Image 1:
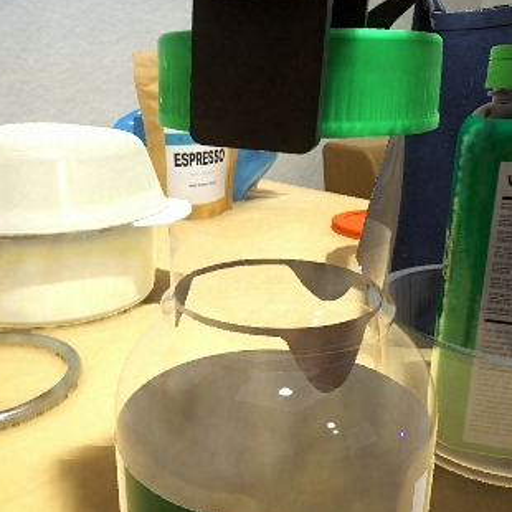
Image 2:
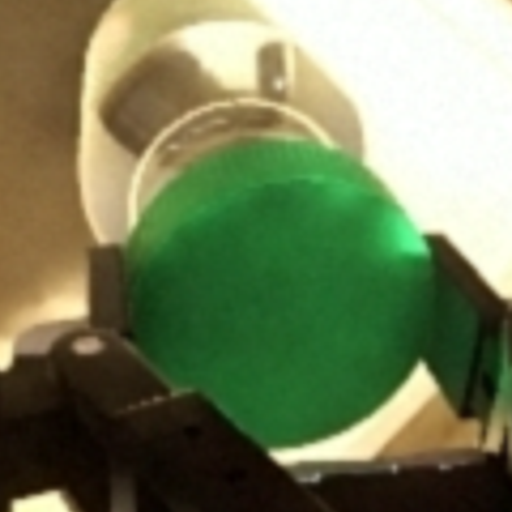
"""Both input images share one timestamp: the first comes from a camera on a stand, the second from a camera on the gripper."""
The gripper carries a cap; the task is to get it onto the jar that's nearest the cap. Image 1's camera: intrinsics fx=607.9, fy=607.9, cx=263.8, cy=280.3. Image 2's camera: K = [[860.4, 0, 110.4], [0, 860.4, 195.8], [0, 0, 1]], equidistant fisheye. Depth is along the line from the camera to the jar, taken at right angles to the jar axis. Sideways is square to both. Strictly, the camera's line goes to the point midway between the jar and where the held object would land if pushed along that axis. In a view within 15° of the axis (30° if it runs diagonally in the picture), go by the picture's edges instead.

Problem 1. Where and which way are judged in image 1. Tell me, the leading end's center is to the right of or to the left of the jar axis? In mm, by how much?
Right, 3 mm
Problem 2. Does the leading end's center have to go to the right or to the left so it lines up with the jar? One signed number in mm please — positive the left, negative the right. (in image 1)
3
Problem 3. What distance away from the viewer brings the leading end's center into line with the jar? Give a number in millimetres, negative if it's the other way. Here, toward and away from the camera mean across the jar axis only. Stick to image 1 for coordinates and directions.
0
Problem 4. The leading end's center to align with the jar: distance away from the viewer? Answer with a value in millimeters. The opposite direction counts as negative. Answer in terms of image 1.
0
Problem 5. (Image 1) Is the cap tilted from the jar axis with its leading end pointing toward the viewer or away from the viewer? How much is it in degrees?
Away, 1°
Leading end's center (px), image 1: [296, 122]
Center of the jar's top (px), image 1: [277, 296]
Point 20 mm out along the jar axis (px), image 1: [279, 214]
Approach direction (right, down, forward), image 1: [-0.01, 0.95, 0.32]
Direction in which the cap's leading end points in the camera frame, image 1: [-0.01, 0.94, 0.34]
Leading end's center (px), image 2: [269, 282]
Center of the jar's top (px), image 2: [242, 213]
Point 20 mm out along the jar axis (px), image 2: [256, 250]
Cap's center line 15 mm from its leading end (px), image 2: [285, 322]
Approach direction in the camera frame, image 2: [-0.01, -0.39, 0.92]
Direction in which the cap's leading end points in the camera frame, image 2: [-0.03, -0.39, 0.92]
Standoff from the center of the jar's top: 40 mm
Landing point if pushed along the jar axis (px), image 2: [239, 201]
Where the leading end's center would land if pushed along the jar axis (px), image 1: [291, 296]
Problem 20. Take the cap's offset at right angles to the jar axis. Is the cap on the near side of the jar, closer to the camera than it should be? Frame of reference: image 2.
Yes
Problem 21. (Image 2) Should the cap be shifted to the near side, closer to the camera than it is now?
No
